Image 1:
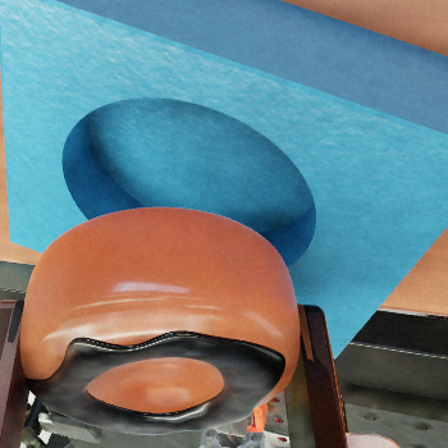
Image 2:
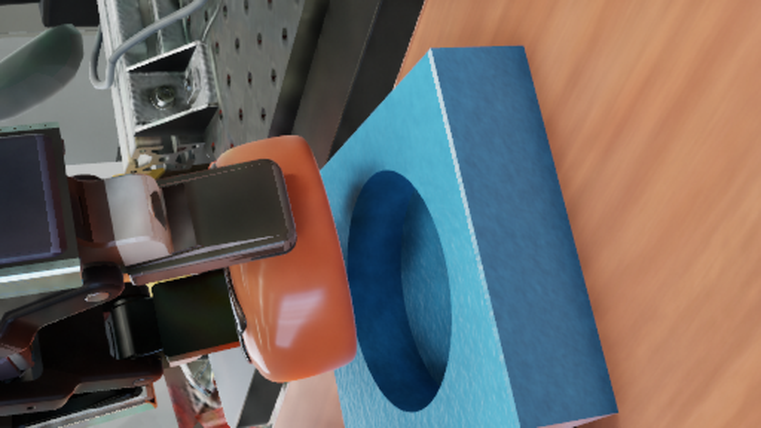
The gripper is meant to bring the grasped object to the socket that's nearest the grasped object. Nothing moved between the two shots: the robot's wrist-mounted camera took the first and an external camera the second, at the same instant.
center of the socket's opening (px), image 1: (184, 201)
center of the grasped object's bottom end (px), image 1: (162, 283)
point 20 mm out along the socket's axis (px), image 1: (157, 270)
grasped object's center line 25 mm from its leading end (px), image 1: (160, 386)
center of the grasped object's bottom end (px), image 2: (329, 247)
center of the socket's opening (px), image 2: (394, 290)
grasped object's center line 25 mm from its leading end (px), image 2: (231, 270)
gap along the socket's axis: 14.4 mm
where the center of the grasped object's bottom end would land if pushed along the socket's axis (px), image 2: (381, 241)
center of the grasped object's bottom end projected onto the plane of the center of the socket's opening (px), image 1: (180, 236)
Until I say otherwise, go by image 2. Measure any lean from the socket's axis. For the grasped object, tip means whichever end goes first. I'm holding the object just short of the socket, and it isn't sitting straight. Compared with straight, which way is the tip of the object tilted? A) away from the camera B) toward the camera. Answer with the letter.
B
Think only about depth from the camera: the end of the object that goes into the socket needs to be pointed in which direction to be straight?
Away from the camera
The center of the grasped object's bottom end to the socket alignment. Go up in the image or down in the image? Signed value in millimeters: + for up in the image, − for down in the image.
-12.8
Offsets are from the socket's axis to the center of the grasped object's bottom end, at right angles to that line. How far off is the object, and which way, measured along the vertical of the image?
12.8 mm toward the top
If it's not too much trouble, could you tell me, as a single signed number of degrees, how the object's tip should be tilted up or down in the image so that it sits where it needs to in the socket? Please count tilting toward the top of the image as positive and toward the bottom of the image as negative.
-7.2°
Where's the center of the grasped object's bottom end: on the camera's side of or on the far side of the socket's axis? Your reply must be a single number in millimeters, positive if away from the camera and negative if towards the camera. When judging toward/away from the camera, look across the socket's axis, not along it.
4.6
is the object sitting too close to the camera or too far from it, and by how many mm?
too far from the camera, 4.6 mm
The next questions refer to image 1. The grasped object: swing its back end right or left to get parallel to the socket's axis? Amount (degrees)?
left, 17.1 degrees
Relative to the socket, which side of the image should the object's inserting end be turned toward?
Right
